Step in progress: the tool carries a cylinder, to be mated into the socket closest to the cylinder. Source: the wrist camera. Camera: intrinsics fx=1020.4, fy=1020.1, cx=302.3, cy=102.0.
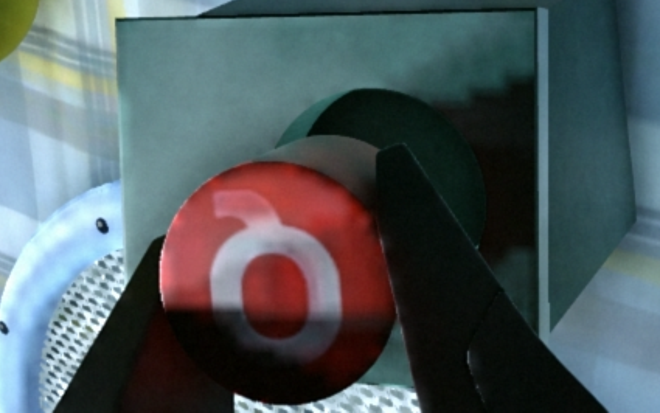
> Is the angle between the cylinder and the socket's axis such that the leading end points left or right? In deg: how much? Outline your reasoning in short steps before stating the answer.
Leading end at (332, 235)
20 mm back along its center line: (294, 268)
If it were straight, that would be at (293, 267)
The difference has a component of 1.1 px right
At about 7.62 px/mm, that's 1.1 / 7.62 = 0.1 mm
Its rear end leans asin(0.1 / 20) = 0° that way
=> 0°
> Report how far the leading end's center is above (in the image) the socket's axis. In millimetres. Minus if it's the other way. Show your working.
Leading end at (332, 235), socket at (371, 201)
Gap along the axis ≈ 0.7 mm
Pushed straight in, it lands at (333, 234)
Its miss has a component of 35.5 px down in the image
Scale that way ≈ 6.83 px/mm
Offset = 35.5 / 6.83 = 5.2 mm
=> -5.2
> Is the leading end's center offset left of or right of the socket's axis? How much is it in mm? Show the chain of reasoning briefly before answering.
Leading end at (332, 235), socket at (371, 201)
Gap along the axis ≈ 0.7 mm
Pushed straight in, it lands at (333, 234)
Its miss has a component of 38.4 px left
Scale that way ≈ 6.75 px/mm
Offset = 38.4 / 6.75 = 5.7 mm
=> Left, 5.7 mm
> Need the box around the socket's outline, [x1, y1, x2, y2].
[264, 88, 486, 312]
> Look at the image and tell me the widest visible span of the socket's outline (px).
228 px
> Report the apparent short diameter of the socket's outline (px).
217 px
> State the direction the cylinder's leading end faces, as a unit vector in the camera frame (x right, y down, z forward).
[0.27, -0.08, 0.96]
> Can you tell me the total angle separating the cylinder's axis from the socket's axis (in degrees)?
0°
